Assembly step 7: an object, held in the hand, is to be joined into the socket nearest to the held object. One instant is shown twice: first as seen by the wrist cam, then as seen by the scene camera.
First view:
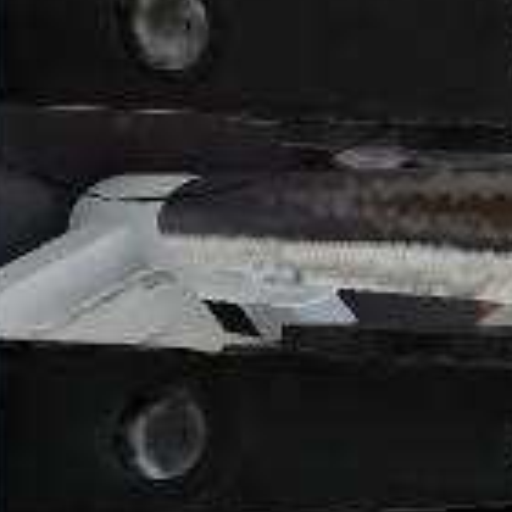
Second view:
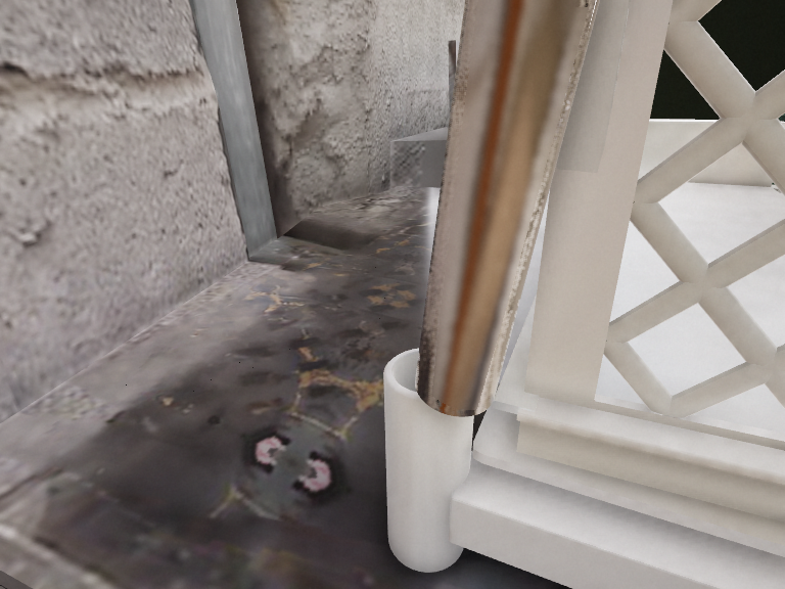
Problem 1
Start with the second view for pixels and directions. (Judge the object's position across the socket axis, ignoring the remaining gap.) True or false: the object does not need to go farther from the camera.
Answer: False

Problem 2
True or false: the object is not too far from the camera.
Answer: True

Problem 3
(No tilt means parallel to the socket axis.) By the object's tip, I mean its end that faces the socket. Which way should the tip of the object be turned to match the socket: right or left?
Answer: Right

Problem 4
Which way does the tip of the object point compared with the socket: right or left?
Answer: Left

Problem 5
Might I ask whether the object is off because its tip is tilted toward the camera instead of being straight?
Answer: No

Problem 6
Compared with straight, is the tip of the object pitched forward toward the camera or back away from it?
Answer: The tip is pitched back away from the camera.
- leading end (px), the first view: (220, 226)
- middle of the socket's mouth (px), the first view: (291, 242)
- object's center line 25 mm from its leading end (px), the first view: (268, 227)
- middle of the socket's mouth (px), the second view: (430, 370)
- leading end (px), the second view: (454, 386)
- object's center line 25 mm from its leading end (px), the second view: (476, 276)
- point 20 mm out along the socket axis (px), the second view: (431, 286)
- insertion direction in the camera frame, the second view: [0.01, 0.91, 0.41]
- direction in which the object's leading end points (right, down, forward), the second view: [-0.07, 0.84, 0.54]
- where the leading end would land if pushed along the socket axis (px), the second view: (453, 399)
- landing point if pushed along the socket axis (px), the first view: (210, 225)

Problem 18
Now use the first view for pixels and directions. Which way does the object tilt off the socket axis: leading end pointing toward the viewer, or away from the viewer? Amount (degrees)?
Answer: 10 degrees away

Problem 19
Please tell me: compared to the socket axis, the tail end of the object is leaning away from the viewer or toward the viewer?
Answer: toward

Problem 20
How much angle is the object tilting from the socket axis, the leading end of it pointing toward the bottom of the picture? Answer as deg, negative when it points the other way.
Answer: 0

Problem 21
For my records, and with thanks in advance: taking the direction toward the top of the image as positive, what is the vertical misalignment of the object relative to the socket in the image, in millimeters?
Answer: +1.9 mm

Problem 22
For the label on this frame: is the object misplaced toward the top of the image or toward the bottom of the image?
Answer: Top
